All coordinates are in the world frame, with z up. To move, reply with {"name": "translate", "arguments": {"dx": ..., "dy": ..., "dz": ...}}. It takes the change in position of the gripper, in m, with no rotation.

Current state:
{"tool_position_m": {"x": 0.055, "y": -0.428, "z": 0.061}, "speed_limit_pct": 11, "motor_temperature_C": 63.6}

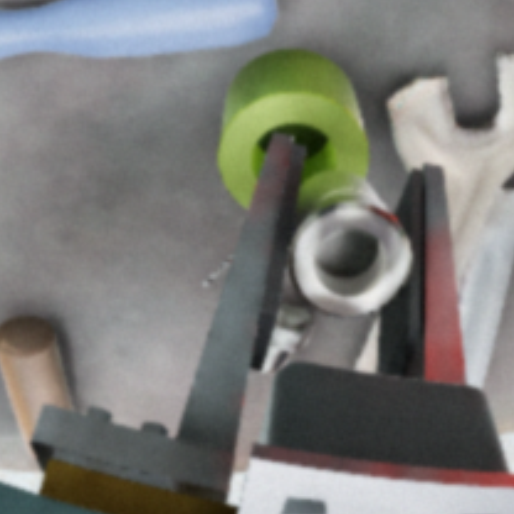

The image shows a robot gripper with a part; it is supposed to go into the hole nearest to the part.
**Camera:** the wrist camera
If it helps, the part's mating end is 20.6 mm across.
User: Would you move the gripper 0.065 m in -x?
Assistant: {"name": "translate", "arguments": {"dx": -0.065, "dy": 0.000, "dz": 0.000}}
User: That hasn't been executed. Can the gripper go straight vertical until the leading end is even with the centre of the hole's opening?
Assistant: {"name": "translate", "arguments": {"dx": 0.000, "dy": 0.000, "dz": -0.020}}
